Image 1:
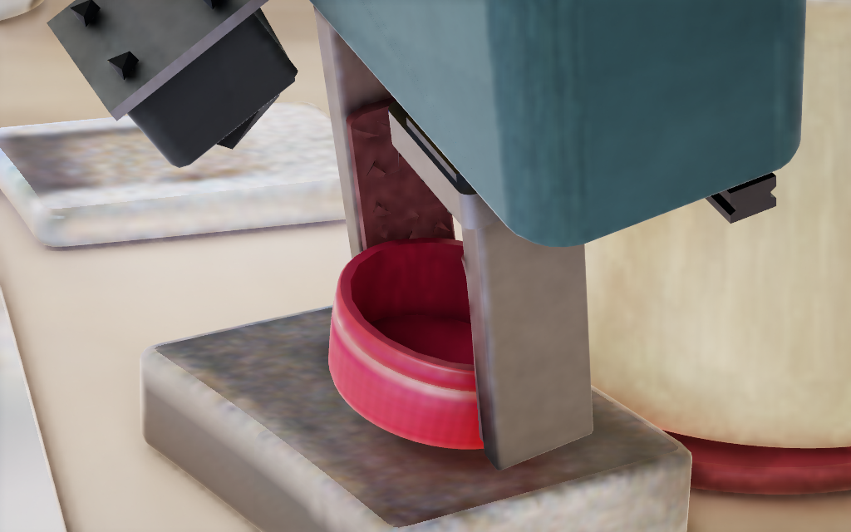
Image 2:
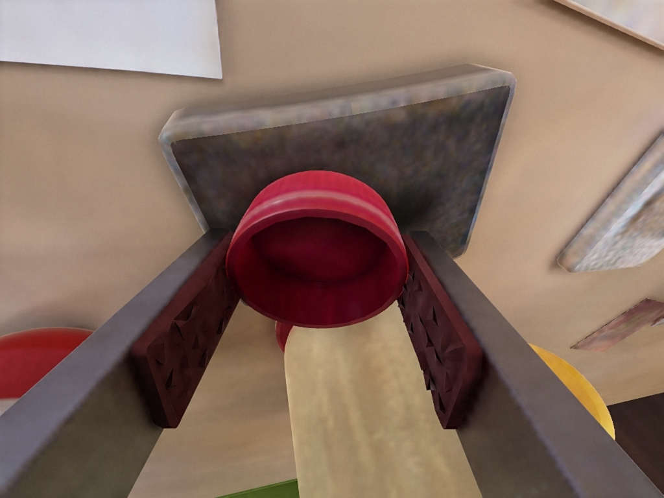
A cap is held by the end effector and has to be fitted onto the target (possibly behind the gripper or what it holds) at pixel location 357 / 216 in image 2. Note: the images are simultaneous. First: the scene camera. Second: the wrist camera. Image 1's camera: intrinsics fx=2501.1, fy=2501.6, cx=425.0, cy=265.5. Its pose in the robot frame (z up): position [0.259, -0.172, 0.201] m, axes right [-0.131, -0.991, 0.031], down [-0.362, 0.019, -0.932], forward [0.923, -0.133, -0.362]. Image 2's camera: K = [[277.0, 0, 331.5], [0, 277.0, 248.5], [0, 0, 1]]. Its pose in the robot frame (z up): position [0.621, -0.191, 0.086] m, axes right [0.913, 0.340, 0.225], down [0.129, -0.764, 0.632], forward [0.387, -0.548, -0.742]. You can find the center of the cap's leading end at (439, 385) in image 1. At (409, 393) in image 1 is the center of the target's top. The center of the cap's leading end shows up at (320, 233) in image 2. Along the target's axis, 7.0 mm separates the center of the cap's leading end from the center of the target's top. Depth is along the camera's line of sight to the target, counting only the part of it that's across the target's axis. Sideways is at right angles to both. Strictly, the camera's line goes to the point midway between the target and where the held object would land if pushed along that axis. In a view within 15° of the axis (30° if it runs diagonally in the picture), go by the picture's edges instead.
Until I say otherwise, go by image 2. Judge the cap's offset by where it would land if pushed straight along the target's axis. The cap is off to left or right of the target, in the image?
Left

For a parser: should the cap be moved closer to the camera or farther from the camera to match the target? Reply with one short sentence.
It should be moved farther from the camera.

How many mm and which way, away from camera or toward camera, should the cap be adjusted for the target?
5.5 mm away from the camera.

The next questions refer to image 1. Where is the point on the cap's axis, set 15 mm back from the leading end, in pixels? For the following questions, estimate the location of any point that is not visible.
(456, 312)

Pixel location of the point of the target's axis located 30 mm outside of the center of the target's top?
(414, 234)

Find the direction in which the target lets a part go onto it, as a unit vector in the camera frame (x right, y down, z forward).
[-0.03, 0.93, 0.36]

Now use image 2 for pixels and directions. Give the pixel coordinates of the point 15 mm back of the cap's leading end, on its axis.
(318, 274)

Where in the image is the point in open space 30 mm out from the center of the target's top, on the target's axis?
(397, 290)

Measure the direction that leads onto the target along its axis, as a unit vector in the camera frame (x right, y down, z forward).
[-0.23, -0.63, 0.74]

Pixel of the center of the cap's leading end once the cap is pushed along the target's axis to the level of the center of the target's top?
(315, 219)

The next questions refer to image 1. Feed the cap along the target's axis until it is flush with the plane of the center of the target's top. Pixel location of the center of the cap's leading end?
(438, 422)
